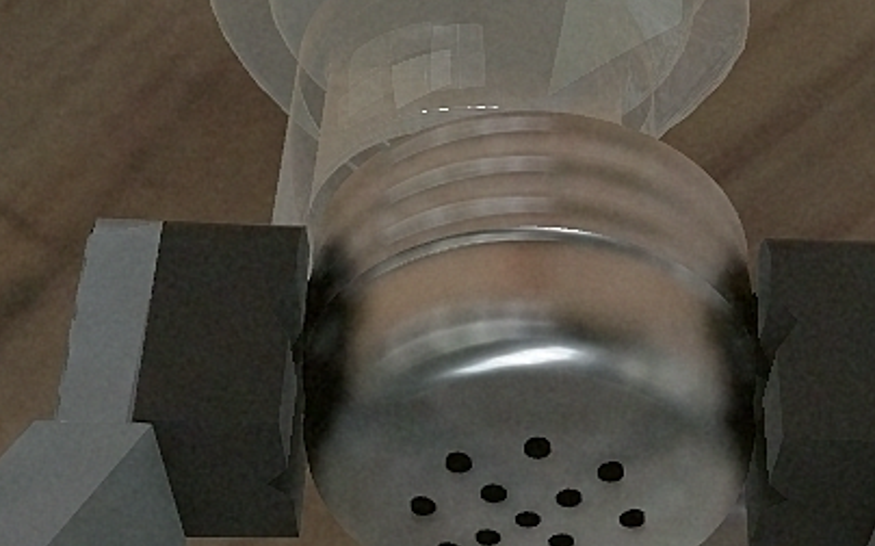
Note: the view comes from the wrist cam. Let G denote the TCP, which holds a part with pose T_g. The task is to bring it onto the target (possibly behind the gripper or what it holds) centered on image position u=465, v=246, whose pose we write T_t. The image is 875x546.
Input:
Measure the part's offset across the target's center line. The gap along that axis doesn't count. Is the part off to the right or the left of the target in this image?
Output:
The right
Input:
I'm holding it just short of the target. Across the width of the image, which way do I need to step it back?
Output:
To the left.
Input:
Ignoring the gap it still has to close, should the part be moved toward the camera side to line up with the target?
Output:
No
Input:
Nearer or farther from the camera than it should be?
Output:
nearer
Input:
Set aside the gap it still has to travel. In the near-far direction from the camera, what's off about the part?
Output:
It's too near the camera.
